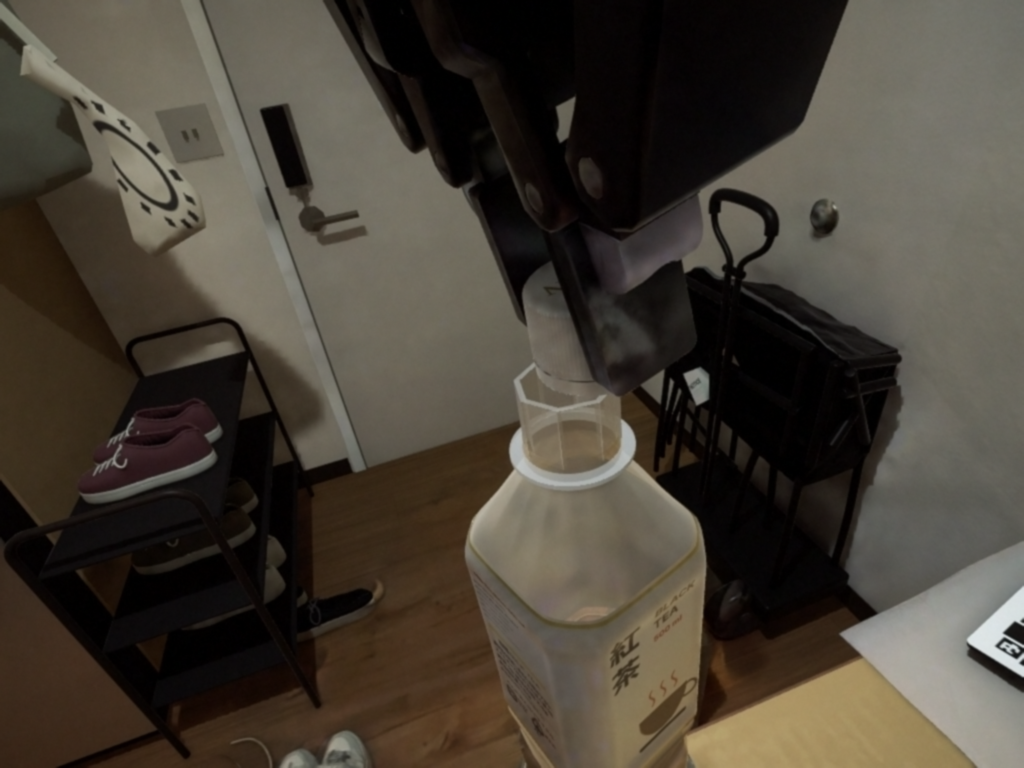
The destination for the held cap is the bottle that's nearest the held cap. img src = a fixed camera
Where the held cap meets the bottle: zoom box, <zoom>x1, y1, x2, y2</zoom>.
<zoom>410, 270, 760, 620</zoom>
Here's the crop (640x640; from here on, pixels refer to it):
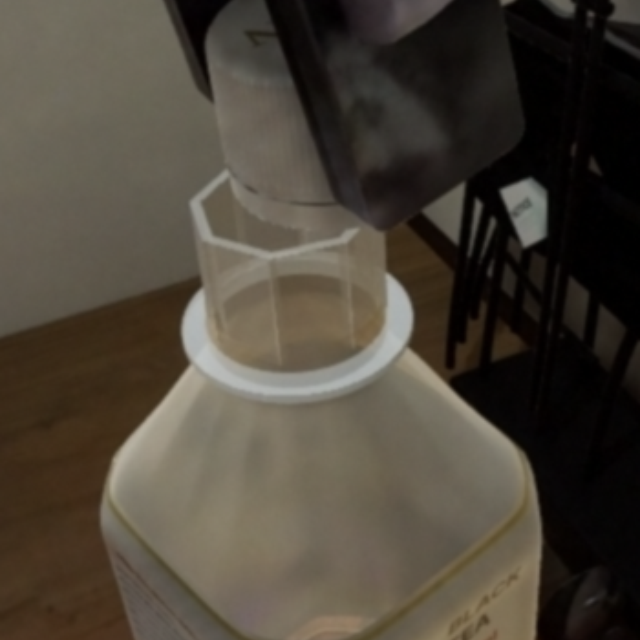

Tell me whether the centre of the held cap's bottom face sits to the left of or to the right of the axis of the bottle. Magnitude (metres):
0.0089 m right

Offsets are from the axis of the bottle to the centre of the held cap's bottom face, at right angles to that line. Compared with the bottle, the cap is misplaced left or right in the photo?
Right

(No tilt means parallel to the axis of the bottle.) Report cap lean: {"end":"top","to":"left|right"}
{"end":"top","to":"left"}

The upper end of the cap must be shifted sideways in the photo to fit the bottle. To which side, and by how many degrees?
Right, 5°

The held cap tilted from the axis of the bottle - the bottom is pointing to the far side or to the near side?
Far side

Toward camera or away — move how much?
0.9 mm toward the camera.

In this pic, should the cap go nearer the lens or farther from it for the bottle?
Nearer

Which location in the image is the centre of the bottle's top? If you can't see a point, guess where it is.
(283, 201)

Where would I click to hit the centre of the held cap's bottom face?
(347, 156)

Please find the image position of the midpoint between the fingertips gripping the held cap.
(346, 118)

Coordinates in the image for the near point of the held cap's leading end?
(358, 230)

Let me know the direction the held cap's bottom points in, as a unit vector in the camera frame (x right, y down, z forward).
[0.23, 0.78, 0.57]

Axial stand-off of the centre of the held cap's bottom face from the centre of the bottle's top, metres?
0.0055 m

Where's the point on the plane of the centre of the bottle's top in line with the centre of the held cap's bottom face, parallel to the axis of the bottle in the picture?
(350, 192)

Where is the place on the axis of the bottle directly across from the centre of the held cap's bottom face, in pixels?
(279, 166)

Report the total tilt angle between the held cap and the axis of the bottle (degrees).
7
